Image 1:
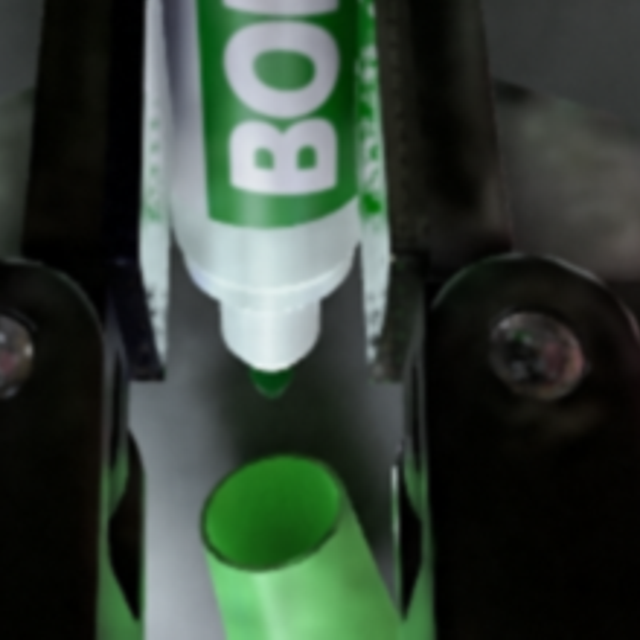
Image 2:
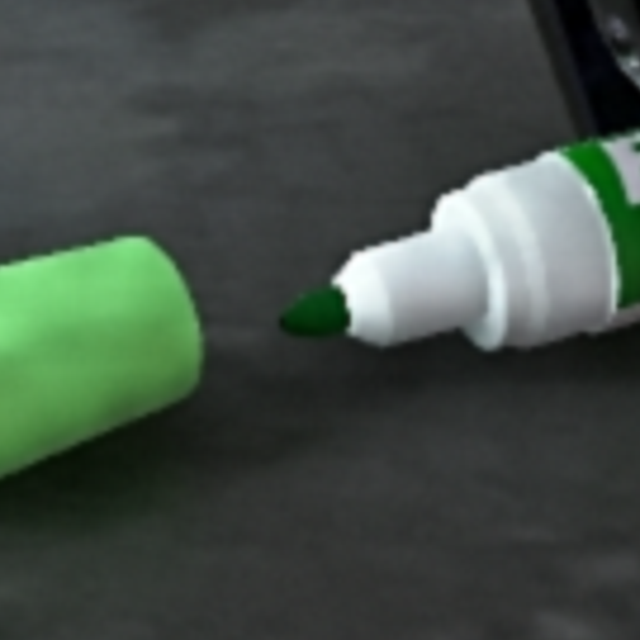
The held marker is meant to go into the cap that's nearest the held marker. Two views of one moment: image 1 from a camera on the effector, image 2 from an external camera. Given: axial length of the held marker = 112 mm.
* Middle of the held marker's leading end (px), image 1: (271, 392)
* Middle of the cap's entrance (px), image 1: (271, 509)
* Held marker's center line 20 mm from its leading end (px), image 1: (268, 243)
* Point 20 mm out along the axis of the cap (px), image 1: (221, 359)
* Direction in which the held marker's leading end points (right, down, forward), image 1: [0.04, 0.83, 0.56]
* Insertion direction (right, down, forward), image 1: [0.25, 0.87, 0.43]
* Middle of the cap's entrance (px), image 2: (154, 318)
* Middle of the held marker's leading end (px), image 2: (282, 324)
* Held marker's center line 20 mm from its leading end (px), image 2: (475, 269)
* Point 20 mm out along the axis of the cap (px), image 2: (332, 258)
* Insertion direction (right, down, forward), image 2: [-0.82, 0.26, -0.51]
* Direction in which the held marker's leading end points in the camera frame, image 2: [-0.93, 0.25, -0.28]
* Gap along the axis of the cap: 12.3 mm
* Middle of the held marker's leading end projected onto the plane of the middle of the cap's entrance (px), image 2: (171, 363)
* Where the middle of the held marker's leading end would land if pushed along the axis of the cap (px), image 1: (300, 481)
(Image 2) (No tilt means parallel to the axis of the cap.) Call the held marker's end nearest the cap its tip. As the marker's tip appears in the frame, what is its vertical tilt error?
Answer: Tip tilted up
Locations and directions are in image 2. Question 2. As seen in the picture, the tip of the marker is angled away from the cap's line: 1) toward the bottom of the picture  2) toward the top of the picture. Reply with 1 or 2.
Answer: 2
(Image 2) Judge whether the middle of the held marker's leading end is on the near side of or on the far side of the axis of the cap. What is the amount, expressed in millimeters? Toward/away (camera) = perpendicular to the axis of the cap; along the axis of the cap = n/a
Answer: 0.2 mm to the near side
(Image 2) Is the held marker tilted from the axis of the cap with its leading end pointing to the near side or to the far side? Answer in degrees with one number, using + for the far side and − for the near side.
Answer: 14
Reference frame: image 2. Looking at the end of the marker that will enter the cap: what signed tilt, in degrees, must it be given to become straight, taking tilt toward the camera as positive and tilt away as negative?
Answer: 14°
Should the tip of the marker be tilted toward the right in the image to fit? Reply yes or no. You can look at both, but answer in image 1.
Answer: yes
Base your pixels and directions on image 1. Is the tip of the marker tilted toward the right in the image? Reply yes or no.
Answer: no
